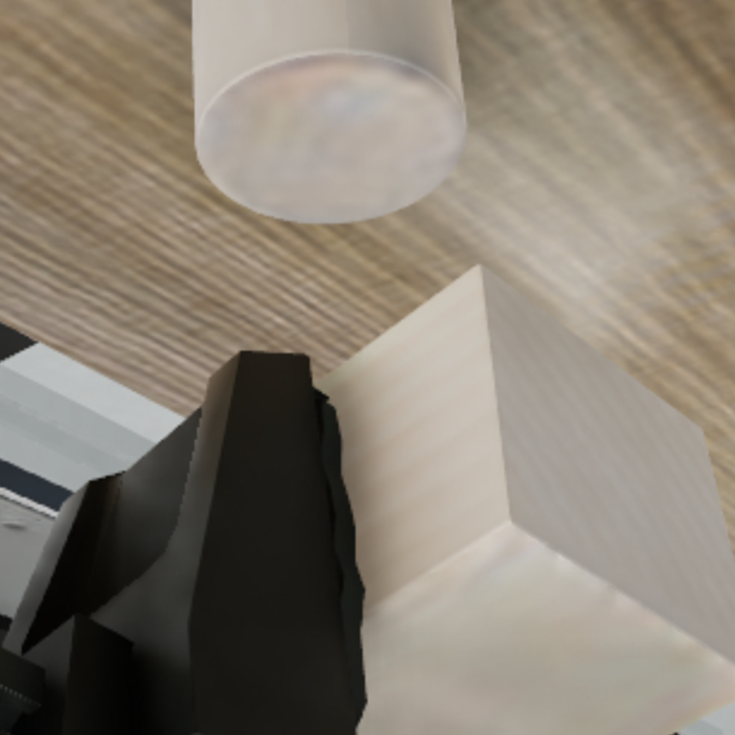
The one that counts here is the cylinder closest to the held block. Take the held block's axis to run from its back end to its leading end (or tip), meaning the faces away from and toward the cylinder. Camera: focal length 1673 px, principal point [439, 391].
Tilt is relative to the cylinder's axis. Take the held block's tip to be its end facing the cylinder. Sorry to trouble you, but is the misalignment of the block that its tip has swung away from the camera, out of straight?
Yes
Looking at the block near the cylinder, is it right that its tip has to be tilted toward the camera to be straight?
Yes
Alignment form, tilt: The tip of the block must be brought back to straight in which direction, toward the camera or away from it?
The tip must be brought back 15° toward the camera.
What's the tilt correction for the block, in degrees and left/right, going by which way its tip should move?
3° left
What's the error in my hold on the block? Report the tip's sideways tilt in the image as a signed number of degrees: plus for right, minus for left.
3°
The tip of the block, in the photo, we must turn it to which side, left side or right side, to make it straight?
left
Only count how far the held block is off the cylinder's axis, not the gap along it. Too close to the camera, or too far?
Too far.
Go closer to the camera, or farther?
Closer.
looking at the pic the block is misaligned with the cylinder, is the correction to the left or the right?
to the right
